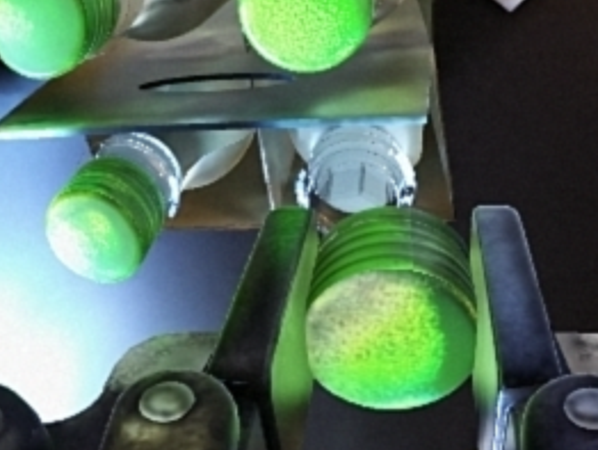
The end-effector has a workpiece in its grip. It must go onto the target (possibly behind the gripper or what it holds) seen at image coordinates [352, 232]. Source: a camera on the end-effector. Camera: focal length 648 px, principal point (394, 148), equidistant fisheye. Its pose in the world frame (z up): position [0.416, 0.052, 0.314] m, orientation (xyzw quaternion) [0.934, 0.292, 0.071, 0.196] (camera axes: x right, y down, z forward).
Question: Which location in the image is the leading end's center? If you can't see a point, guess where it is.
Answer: (391, 277)

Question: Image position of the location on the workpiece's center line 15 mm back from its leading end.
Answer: (391, 336)

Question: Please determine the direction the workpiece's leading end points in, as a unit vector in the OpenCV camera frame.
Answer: [0.00, -0.38, 0.93]

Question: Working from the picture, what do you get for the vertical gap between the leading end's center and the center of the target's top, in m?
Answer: 0.0351 m

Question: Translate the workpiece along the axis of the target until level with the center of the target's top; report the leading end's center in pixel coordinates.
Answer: (388, 177)

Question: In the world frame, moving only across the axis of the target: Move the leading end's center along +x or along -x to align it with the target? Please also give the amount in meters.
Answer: +x, 0.0011 m

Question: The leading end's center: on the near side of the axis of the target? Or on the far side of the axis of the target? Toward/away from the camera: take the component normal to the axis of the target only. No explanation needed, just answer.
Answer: near side

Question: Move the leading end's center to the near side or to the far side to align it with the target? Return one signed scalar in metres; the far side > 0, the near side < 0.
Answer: 0.0135

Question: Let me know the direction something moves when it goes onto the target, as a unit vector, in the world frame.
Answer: [0.00, 0.00, -1.00]

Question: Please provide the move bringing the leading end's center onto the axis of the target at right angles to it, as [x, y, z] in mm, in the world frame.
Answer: [1.1, -15.3, 0.0]

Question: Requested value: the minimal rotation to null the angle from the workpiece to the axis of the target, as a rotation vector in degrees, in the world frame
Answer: [1, 2, 0]
